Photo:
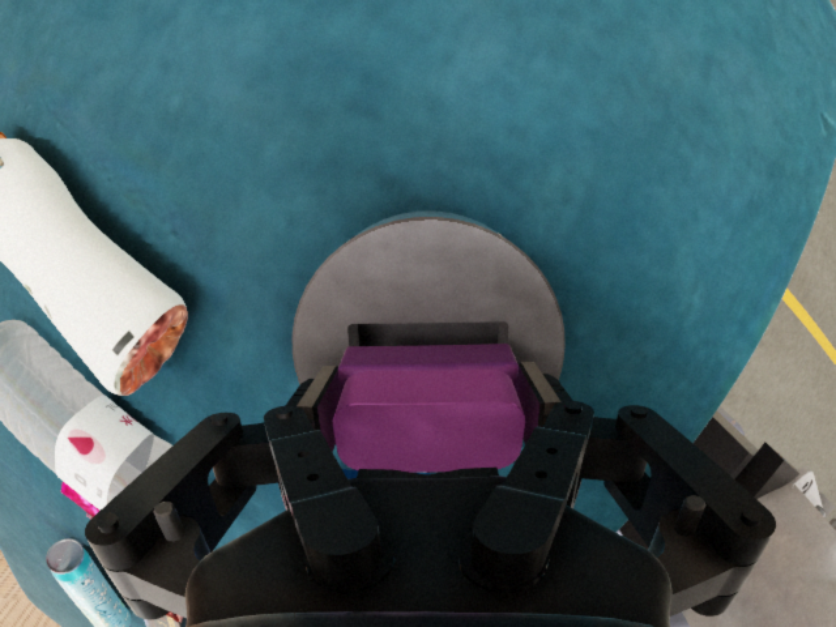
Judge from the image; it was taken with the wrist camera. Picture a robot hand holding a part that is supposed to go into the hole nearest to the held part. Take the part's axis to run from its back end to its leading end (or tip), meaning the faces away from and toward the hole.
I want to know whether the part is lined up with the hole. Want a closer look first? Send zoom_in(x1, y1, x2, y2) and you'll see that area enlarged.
zoom_in(250, 230, 540, 520)
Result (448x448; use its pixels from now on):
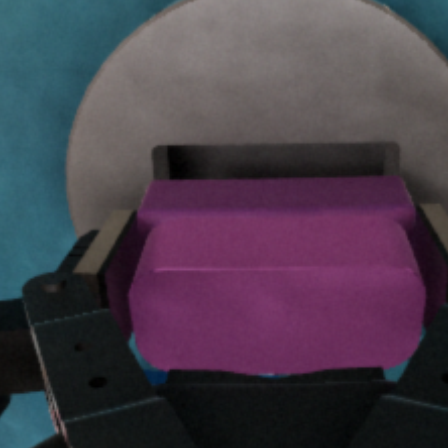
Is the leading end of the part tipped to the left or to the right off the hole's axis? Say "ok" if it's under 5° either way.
ok
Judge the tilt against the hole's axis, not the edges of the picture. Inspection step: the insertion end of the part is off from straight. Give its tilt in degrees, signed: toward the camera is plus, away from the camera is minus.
3.0°
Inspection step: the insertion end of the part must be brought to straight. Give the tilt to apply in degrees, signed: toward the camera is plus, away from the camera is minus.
-3.0°
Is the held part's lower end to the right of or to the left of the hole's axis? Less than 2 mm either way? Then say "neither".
neither
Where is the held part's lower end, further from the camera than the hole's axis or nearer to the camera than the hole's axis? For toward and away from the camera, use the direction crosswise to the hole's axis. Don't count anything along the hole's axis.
further
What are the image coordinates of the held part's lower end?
[276, 233]
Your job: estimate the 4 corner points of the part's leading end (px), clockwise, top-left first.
[147, 179], [403, 175], [394, 280], [159, 283]
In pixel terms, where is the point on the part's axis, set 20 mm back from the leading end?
[277, 276]
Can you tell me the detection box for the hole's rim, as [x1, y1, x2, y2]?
[150, 141, 401, 254]
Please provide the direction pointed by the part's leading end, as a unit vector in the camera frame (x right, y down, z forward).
[0.02, -0.36, 0.93]
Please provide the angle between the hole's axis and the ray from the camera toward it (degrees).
24.6
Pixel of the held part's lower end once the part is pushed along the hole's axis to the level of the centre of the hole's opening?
[276, 221]
